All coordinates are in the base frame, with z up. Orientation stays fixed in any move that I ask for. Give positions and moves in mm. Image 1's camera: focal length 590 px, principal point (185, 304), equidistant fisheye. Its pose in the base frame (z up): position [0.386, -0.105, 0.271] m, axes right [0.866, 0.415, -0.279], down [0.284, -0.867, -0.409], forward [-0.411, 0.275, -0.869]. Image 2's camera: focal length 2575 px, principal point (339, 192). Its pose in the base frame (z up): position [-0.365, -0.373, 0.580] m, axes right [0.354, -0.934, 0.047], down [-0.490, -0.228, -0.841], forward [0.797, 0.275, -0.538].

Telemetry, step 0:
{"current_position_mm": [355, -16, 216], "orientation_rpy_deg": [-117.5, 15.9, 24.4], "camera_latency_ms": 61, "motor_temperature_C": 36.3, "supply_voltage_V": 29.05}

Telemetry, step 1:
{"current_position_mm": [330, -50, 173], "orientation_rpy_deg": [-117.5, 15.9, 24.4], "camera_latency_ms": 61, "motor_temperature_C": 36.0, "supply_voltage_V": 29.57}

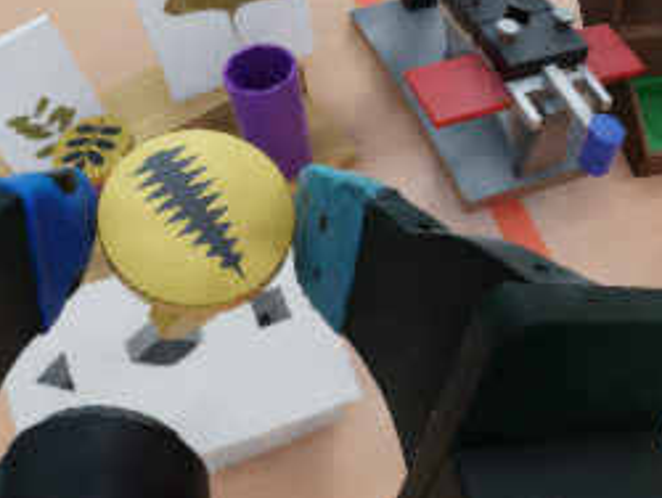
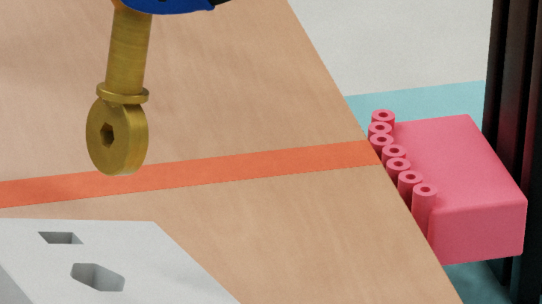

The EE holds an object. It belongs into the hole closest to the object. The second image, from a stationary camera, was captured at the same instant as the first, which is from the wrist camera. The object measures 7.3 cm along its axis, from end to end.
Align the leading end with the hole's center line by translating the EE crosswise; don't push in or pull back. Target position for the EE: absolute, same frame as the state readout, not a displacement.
[321, -54, 176]
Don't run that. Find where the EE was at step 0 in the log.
[355, -16, 216]
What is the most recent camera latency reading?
61 ms
